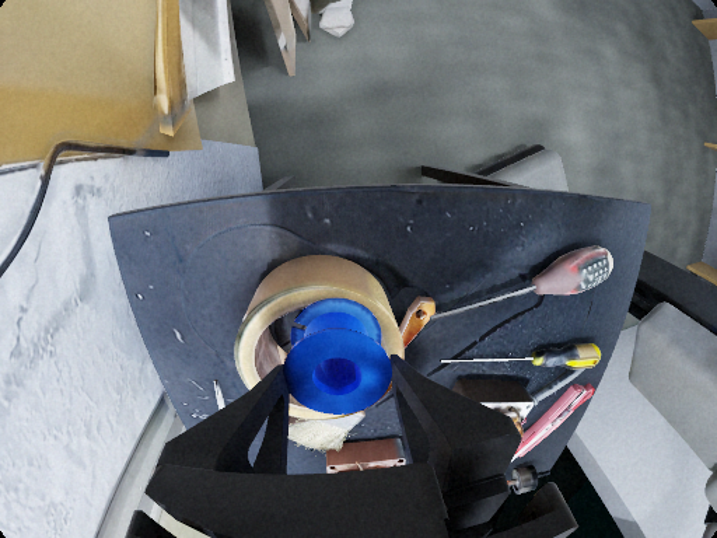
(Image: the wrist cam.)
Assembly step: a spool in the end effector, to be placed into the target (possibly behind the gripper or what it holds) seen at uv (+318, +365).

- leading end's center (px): [336, 338]
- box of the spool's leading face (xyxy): [290, 297, 381, 373]
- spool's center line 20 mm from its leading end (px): [336, 359]
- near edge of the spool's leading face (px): [336, 297]
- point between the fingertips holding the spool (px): [337, 370]
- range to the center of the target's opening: 18.7 cm
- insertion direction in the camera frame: [-0.09, -0.37, 0.92]
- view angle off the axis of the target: 40°
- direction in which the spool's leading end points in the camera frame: [-0.08, -0.33, 0.94]
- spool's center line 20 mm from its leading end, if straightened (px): [337, 361]
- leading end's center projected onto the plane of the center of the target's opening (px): [335, 334]

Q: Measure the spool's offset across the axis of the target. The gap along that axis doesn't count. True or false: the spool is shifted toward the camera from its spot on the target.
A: True

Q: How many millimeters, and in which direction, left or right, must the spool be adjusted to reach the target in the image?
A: 10.4 mm, left

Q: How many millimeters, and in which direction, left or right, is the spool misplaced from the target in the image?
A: 10.4 mm, right
